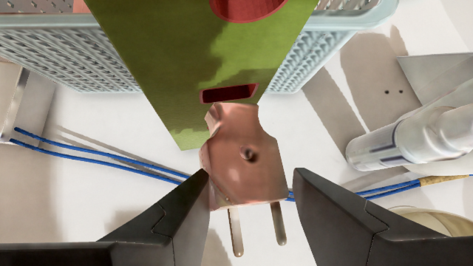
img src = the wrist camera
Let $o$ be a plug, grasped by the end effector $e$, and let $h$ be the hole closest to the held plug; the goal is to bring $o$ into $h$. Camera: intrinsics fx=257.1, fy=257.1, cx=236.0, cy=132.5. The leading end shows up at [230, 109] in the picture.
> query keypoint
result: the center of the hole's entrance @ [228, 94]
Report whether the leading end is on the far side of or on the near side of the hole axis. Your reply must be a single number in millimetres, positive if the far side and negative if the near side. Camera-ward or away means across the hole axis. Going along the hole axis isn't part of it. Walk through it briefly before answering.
Leading end at [230, 109], hole at [228, 94]
Gap along the axis ≈ 7.4 mm
Pushed straight in, it lands at [227, 93]
Its miss has a component of 0.3 px to the near side
Scale that way ≈ 0.75 px/mm
Offset = 0.3 / 0.75 = 0.4 mm
Final answer: -0.4
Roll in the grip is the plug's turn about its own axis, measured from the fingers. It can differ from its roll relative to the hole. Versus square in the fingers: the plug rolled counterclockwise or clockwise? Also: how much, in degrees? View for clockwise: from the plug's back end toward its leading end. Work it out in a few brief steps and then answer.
Across its leading end, its midline runs from [207, 108] to [252, 109]
Square in the fingers, that would run from [206, 112] to [254, 106]
So it's rolled about 19° clockwise
Final answer: 19° clockwise
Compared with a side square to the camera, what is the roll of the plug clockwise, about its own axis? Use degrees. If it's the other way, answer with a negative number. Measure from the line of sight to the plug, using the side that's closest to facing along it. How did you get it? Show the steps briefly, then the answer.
Across its leading end, its midline runs from [207, 108] to [252, 109]
Square to the camera, that would run from [206, 113] to [254, 105]
So it's rolled about 24° clockwise
Final answer: 24
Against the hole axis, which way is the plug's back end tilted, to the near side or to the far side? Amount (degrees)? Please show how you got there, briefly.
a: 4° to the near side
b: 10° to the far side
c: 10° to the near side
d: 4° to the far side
If it were straight, the plug would be seen about 74° from end-on
It's seen about 64° from end-on
Its back end leans 74 - 64 = 10° to the near side, so its leading end points to the far side
Final answer: c
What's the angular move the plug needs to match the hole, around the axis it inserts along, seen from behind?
16 degrees counterclockwise
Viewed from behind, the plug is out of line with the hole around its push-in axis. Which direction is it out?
Clockwise
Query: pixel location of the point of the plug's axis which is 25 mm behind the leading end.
[240, 162]
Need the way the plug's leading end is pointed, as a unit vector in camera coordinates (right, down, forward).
[-0.17, -0.92, 0.36]
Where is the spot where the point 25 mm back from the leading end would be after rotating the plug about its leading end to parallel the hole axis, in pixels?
[240, 164]
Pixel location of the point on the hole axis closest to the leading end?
[231, 109]
